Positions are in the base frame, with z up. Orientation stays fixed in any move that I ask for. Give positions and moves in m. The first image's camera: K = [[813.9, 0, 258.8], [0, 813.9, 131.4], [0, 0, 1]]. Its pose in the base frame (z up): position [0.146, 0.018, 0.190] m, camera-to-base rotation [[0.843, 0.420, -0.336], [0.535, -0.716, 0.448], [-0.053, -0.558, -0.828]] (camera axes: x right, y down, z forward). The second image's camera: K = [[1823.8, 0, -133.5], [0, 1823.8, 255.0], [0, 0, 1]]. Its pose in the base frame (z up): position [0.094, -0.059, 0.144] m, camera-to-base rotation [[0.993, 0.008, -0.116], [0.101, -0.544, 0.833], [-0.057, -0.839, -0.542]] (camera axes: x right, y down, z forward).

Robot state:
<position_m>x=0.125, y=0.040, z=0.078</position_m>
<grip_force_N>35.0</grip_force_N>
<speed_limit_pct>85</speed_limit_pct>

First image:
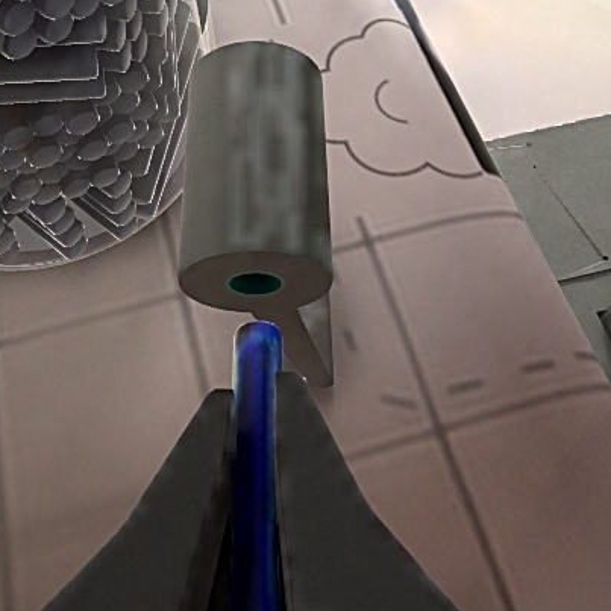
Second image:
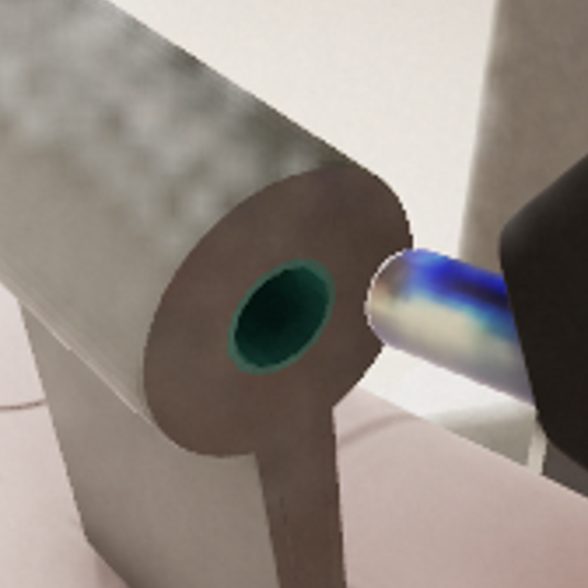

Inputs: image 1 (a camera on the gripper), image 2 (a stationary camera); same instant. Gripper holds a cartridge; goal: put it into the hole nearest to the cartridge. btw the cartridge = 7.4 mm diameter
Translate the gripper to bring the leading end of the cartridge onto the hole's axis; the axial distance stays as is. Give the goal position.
x=0.124, y=0.039, z=0.069
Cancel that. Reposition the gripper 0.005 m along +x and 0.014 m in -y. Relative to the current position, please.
x=0.005, y=-0.014, z=0.000
